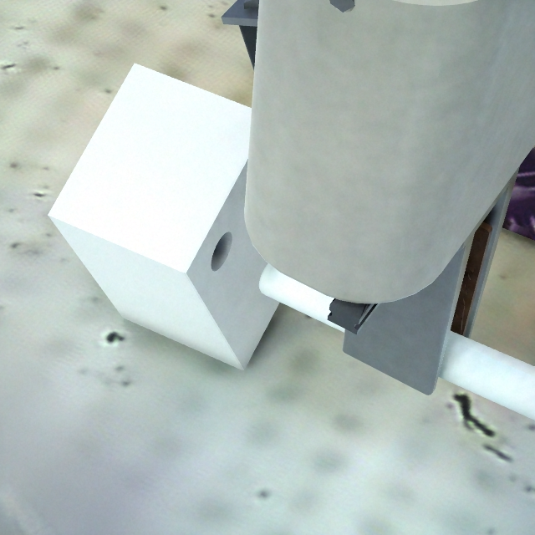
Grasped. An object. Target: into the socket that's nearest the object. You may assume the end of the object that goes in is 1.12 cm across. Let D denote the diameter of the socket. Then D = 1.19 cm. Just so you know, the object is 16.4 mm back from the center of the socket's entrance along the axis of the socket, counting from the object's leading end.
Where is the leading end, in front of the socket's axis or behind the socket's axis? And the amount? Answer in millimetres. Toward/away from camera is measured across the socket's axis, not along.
In front, 4.7 mm
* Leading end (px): (265, 275)
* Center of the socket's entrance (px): (221, 251)
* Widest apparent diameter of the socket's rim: 42 px
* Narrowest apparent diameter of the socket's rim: 15 px
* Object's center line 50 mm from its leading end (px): (428, 345)
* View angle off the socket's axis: 70°
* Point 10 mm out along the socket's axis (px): (252, 264)
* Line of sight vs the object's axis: 71°
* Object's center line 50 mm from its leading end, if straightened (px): (429, 343)
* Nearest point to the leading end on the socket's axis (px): (272, 272)
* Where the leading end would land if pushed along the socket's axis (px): (214, 253)
